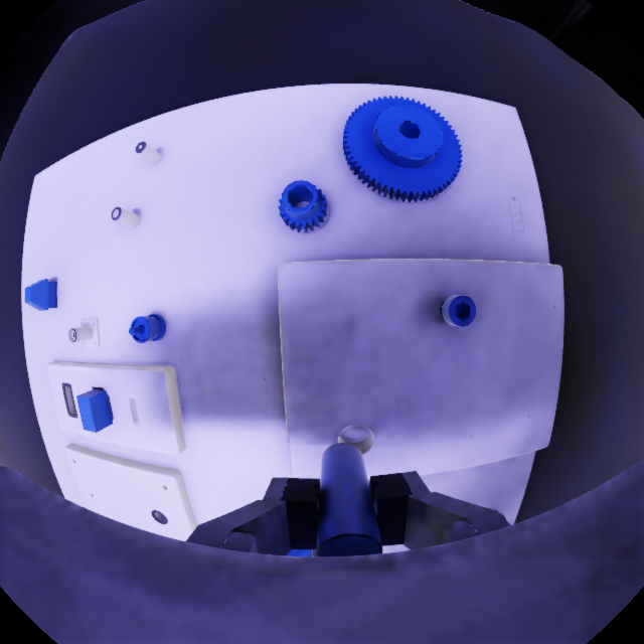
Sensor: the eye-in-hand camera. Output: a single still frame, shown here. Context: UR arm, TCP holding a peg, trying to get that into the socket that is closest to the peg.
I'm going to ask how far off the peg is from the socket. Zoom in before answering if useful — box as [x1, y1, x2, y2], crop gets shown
[240, 380, 480, 620]
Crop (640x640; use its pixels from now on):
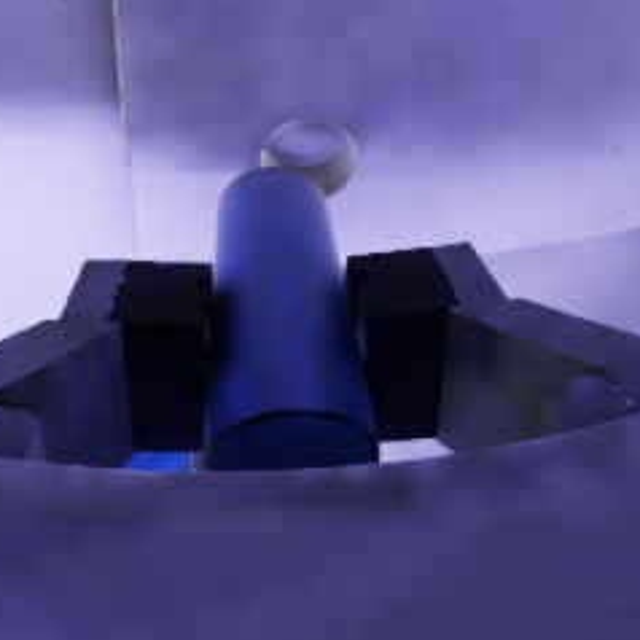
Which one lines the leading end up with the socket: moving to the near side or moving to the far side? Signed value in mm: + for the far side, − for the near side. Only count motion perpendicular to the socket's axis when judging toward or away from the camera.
+3.8
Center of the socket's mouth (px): x=308, y=161
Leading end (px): x=272, y=212
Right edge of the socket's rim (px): x=357, y=154
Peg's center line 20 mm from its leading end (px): x=277, y=291
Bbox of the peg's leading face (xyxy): [216, 165, 327, 257]
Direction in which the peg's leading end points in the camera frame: [0.03, -0.05, 1.00]
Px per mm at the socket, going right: 5.8
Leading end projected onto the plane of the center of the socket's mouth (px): x=268, y=146
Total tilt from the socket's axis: 1°
